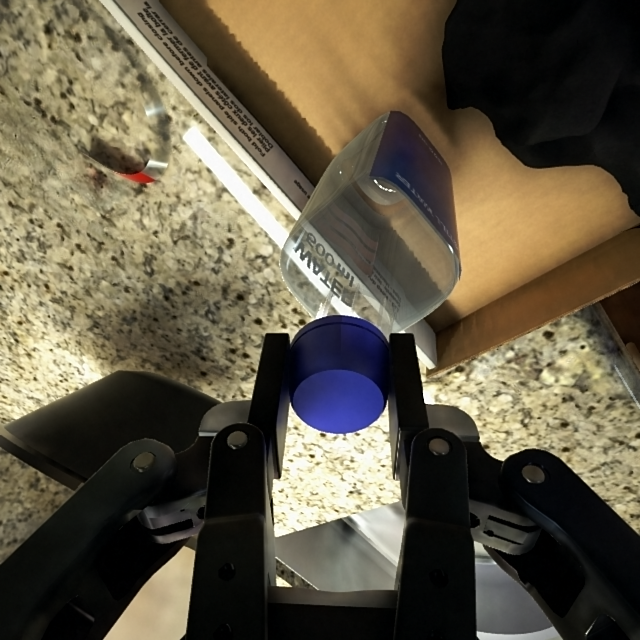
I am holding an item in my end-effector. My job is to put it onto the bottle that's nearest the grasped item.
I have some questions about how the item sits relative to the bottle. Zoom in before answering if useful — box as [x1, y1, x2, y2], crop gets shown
[250, 230, 440, 420]
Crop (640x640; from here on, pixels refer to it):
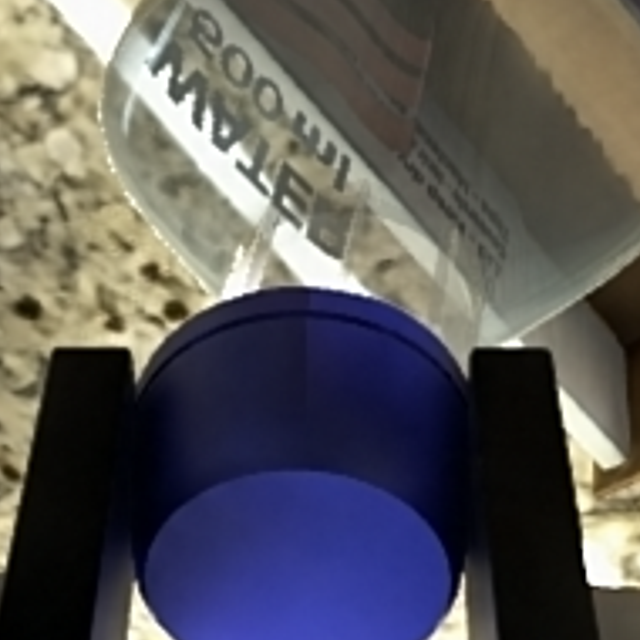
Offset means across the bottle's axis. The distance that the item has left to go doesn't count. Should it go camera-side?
Yes.
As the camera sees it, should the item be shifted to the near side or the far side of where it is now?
the near side
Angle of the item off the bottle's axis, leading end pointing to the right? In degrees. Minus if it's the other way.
-8
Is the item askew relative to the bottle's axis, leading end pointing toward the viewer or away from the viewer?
Away
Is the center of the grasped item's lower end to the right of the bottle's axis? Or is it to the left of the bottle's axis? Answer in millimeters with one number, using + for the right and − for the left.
-2
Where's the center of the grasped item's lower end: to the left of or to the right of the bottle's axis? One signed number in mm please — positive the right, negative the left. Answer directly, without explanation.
-2
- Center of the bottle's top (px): [331, 390]
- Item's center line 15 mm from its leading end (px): [297, 530]
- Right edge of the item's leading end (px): [469, 445]
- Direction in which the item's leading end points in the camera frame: [0.06, -0.58, 0.81]
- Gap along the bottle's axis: 4 mm
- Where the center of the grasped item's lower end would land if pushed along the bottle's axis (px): [308, 390]
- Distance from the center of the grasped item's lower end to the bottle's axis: 2 mm
